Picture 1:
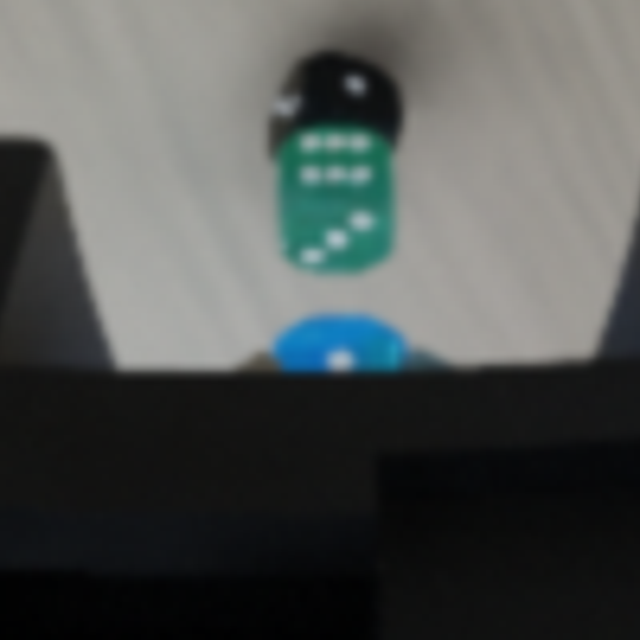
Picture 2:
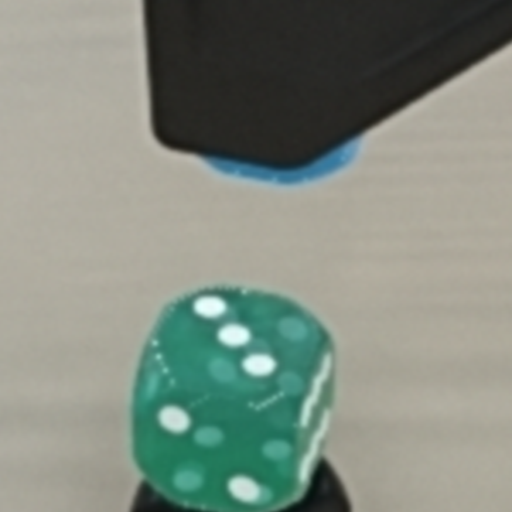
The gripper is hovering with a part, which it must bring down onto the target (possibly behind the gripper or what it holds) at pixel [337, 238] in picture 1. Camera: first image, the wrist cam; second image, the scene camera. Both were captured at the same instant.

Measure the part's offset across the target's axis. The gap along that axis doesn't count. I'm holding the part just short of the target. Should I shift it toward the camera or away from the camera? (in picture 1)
I should shift it away from the camera.
